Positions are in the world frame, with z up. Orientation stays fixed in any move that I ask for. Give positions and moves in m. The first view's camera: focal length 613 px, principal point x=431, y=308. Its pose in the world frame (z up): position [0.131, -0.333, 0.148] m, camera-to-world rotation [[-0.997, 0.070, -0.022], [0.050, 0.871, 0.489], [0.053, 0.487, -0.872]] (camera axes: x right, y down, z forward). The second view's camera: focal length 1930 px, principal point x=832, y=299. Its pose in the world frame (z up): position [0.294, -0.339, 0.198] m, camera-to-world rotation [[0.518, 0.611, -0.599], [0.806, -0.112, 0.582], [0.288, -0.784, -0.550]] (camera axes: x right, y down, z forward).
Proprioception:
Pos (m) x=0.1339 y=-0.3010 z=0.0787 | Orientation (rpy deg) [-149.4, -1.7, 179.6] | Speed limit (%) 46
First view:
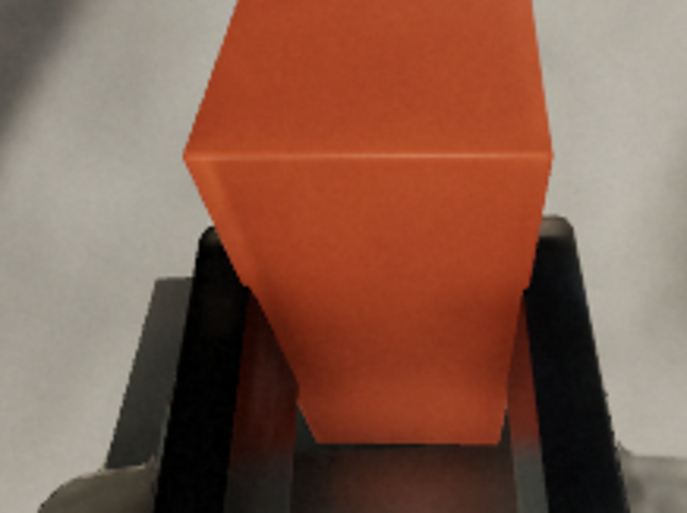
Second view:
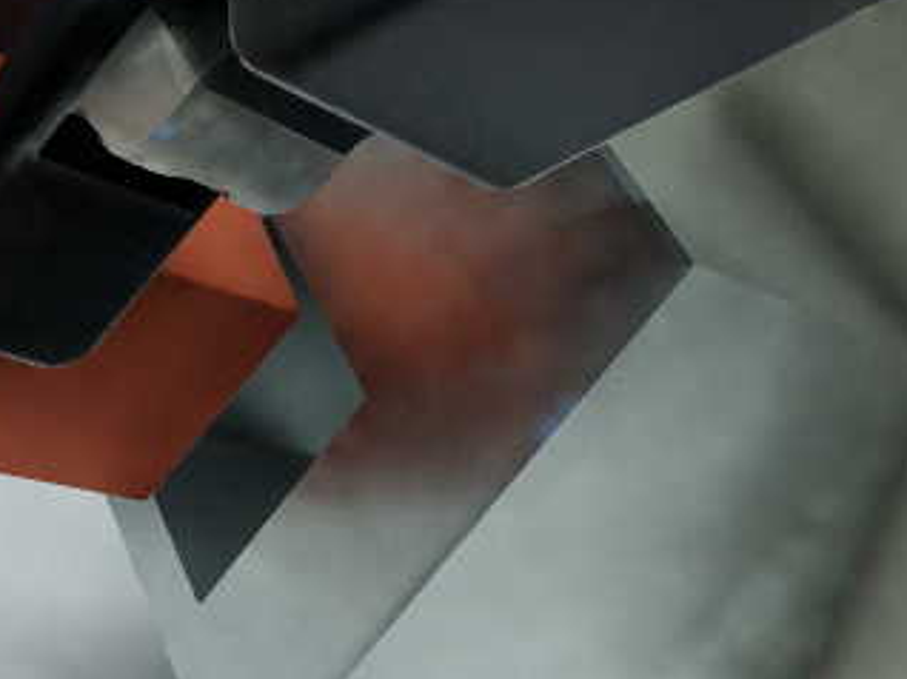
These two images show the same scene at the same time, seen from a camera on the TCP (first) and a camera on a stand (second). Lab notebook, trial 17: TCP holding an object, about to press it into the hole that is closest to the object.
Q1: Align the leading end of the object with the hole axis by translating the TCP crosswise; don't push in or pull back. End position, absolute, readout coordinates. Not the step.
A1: x=0.1467 y=-0.3015 z=0.0777
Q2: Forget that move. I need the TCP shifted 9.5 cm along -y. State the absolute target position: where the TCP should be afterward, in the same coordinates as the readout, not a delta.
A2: x=0.1339 y=-0.3960 z=0.0787
